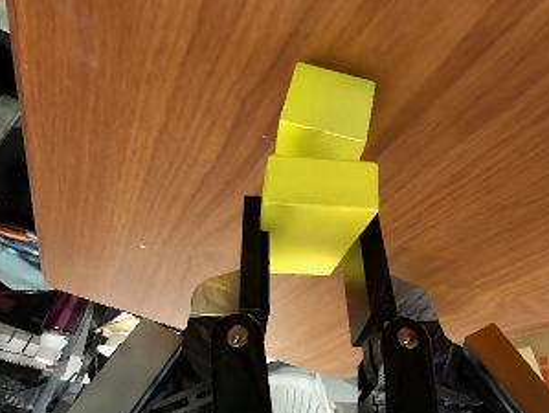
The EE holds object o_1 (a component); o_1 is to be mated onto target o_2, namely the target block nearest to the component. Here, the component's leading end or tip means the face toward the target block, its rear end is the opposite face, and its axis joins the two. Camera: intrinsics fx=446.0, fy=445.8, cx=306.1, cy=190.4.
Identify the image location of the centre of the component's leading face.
[306, 203]
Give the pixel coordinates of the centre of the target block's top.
[315, 160]
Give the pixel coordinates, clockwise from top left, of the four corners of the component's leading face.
[268, 152], [378, 160], [331, 238], [255, 234]
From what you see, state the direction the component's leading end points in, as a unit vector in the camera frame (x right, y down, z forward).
[-0.01, -0.90, 0.43]
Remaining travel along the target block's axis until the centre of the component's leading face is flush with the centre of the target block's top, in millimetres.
18 mm
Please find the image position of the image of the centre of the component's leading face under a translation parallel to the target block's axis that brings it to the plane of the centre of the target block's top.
[316, 160]
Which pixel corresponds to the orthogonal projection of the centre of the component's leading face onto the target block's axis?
[305, 203]
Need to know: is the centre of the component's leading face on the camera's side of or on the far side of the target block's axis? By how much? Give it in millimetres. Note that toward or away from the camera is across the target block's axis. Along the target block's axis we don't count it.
0 mm
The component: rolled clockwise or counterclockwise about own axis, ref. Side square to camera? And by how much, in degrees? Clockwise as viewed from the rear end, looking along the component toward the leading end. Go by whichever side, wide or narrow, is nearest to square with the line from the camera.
Clockwise, 9 degrees
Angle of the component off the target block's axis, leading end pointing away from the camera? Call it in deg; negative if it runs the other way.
-8
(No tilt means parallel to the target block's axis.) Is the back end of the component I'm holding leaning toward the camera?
No.
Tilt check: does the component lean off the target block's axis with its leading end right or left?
Left
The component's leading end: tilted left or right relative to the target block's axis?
Left
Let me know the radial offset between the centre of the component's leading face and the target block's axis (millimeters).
0 mm
